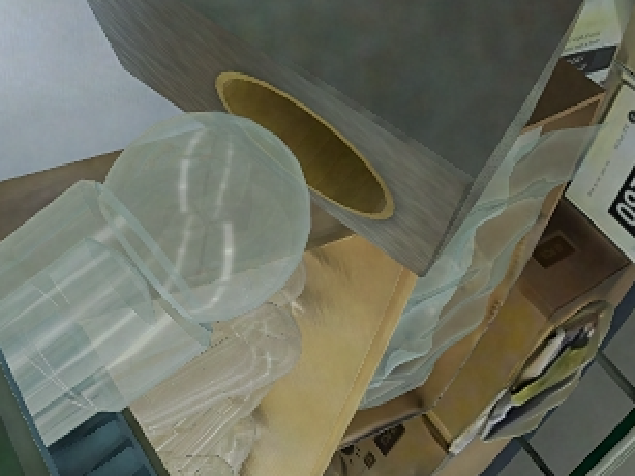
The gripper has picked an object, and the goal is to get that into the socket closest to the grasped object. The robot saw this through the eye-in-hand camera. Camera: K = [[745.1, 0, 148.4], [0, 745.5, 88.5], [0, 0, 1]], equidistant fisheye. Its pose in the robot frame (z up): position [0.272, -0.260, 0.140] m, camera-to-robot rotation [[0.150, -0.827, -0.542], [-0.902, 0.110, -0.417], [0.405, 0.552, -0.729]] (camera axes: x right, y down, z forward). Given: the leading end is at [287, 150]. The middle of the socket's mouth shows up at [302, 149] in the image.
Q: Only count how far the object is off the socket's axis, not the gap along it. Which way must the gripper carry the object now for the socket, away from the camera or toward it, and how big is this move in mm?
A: Away from the camera, 3 mm.
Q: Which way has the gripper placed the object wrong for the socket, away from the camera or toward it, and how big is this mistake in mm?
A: Toward the camera, 3 mm.
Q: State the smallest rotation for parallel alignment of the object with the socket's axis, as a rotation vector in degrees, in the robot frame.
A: [12, 9, 0]
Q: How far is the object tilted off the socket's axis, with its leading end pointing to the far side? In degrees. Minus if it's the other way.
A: -9
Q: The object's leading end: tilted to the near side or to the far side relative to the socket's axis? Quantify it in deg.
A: 9° to the near side
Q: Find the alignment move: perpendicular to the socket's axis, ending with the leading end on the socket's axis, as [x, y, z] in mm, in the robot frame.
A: [-2.9, -2.0, -0.8]
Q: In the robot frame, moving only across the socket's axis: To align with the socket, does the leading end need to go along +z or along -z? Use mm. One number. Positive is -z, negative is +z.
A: 1
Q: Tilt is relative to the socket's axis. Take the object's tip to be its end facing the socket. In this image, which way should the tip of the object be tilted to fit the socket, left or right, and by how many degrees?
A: Left, 12 degrees
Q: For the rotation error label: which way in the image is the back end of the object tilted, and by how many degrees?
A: Left, 12°
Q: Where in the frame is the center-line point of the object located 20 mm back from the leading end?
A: [145, 262]
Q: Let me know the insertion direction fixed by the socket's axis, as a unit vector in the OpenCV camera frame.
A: [0.65, -0.73, 0.21]
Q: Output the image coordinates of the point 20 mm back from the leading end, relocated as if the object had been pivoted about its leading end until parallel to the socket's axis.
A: [171, 291]
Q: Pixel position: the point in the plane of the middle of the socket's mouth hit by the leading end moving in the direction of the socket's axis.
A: [299, 135]
